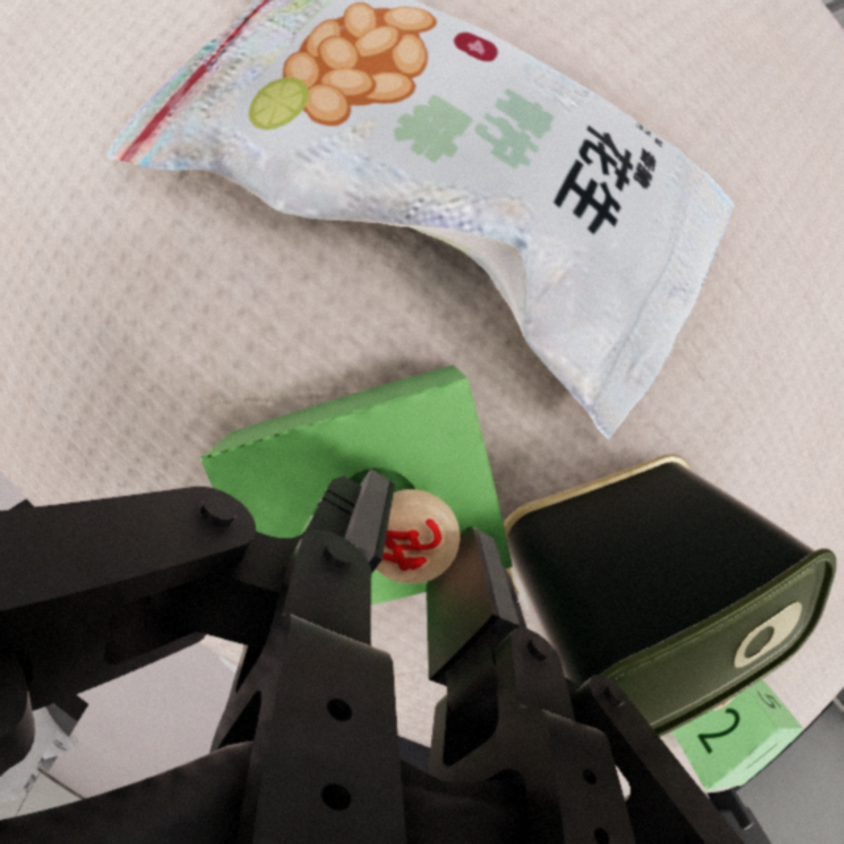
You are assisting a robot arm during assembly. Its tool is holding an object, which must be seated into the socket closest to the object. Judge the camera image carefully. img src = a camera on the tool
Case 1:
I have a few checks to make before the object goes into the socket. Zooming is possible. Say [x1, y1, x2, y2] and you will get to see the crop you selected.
[300, 380, 520, 600]
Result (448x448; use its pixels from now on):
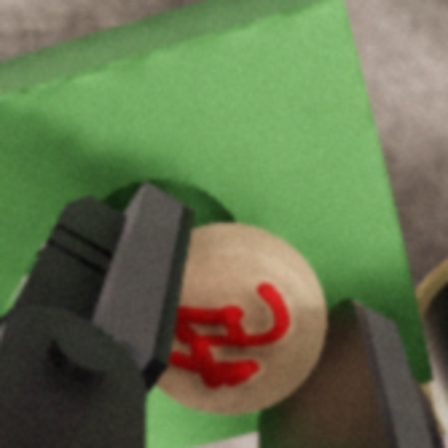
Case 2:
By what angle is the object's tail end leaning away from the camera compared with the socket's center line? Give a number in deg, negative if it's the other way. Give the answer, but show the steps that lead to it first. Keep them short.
Leading end at (227, 302)
10 mm back along its center line: (228, 338)
If it were straight, that would be at (230, 342)
The difference has a component of 3.8 px closer to the camera
At about 6.97 px/mm, that's 3.8 / 6.97 = 0.5 mm
Its tail end leans asin(0.5 / 10) = 3° that way, so its leading end points farther from the camera
Answer: -3
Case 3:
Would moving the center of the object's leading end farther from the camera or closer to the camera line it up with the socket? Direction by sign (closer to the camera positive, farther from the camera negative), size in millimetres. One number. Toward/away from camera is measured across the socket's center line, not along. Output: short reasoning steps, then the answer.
Leading end at (227, 302), socket at (161, 258)
Gap along the axis ≈ 18.0 mm
Pushed straight in, it lands at (221, 245)
Its miss has a component of 13.1 px closer to the camera
Scale that way ≈ 5.96 px/mm
Offset = 13.1 / 5.96 = 2.2 mm
Answer: -2.2
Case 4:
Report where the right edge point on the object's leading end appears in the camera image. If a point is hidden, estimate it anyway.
(316, 301)
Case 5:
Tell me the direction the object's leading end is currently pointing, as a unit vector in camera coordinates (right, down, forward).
[-0.03, -0.20, 0.98]
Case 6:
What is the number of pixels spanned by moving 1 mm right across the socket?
6.6
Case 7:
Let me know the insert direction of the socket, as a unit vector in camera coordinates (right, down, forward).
[-0.07, -0.25, 0.96]
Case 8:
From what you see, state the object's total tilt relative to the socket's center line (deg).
4 deg
